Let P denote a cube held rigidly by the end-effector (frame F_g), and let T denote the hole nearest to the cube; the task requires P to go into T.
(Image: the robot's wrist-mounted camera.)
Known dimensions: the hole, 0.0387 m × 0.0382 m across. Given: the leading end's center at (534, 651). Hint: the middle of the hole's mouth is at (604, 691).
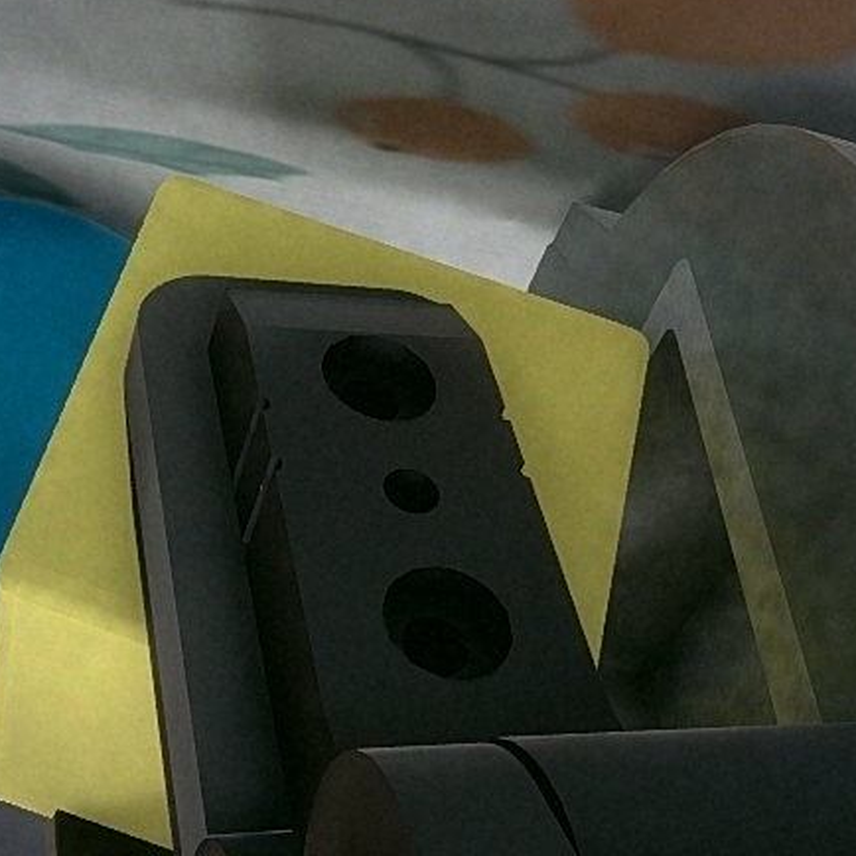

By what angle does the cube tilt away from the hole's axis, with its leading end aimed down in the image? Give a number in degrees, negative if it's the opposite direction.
8.4
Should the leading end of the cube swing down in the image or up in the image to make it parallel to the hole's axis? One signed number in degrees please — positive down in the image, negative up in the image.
-8.4
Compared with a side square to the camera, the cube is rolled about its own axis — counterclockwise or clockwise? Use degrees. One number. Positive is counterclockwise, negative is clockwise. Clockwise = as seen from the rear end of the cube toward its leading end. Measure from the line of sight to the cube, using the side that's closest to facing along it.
29.3
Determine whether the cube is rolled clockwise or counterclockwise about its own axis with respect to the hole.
clockwise
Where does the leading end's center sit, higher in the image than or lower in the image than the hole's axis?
higher
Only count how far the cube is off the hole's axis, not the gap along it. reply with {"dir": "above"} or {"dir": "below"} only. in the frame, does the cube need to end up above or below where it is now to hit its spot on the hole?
{"dir": "below"}
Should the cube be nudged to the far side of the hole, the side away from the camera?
No
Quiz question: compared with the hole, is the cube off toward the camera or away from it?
Away from it
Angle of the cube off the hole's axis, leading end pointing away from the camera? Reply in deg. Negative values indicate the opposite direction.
-6.9
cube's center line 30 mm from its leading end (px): (144, 519)
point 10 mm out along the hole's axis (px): (471, 667)
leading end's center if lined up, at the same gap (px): (550, 681)
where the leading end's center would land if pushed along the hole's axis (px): (586, 660)
